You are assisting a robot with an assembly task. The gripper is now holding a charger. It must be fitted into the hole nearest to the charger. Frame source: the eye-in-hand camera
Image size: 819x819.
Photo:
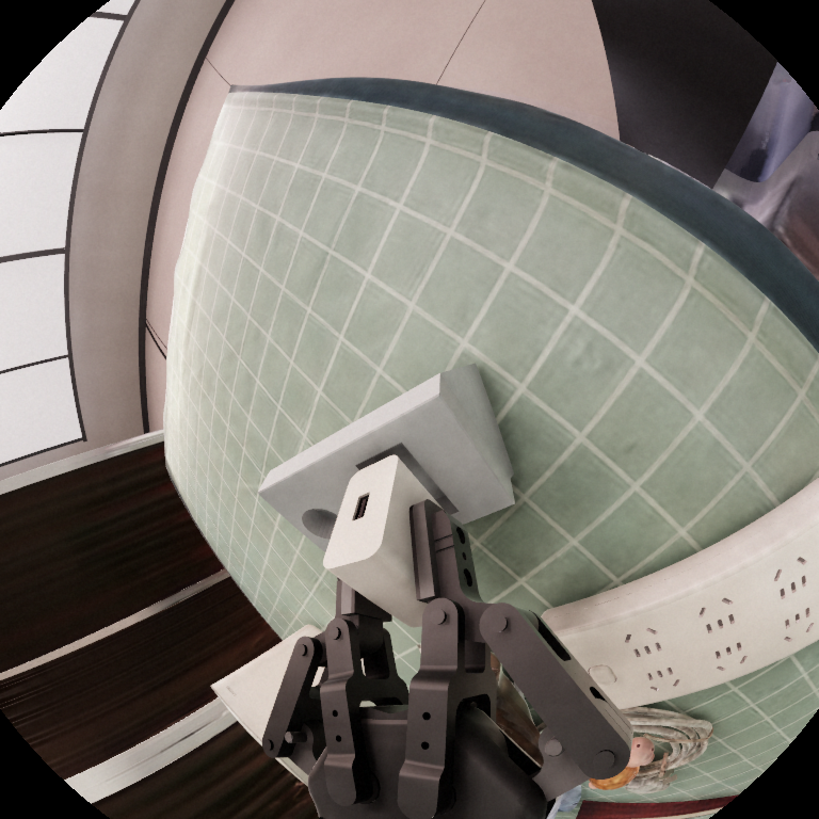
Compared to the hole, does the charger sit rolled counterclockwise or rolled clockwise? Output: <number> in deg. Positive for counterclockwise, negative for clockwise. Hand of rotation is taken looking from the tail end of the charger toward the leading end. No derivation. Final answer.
0.0

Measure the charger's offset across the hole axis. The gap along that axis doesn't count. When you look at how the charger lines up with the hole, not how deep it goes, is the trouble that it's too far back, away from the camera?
No

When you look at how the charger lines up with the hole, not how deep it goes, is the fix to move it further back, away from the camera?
Yes

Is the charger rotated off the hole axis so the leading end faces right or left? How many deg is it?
Right, 0.4 degrees
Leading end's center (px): [408, 499]
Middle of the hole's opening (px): [409, 490]
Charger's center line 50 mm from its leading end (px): [393, 599]
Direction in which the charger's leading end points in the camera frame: [0.10, -0.51, 0.85]
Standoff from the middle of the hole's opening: 9.6 mm
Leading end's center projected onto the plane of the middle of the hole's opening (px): [410, 485]
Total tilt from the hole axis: 0.5 degrees
